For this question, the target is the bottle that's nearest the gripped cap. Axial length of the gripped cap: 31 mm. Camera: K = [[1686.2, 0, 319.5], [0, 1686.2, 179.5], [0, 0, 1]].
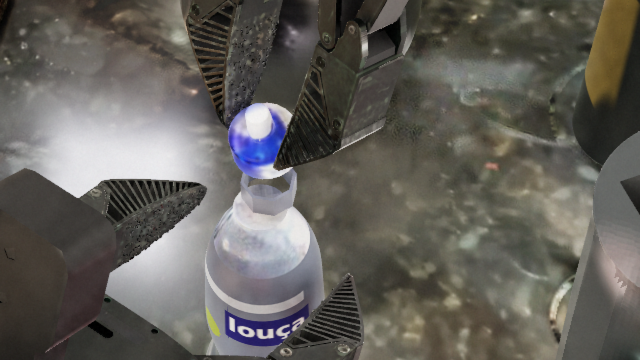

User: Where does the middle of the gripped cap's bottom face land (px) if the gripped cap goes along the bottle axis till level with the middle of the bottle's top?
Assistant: (268, 168)

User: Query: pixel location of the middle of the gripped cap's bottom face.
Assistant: (267, 149)

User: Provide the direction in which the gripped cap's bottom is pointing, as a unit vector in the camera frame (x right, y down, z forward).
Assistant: [0.11, 0.47, 0.88]

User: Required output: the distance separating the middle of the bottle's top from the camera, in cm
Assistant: 73.4 cm

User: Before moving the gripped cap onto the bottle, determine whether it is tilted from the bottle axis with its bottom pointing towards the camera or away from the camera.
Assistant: Away

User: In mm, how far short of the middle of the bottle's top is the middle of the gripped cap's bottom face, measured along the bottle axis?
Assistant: 14.8 mm

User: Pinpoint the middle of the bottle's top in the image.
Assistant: (268, 178)

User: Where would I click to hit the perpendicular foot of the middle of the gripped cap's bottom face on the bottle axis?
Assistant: (267, 158)

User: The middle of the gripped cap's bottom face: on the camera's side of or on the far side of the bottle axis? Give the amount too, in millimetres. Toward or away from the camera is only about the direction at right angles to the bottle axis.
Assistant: Far side, 5.0 mm

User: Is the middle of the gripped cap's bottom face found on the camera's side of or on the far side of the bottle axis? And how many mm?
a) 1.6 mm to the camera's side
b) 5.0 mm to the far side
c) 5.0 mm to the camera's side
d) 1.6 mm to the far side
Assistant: b

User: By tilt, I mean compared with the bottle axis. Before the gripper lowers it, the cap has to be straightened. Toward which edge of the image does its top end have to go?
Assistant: Right

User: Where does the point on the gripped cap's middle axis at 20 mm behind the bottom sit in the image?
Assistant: (260, 126)

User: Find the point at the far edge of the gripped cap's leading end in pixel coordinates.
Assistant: (265, 119)
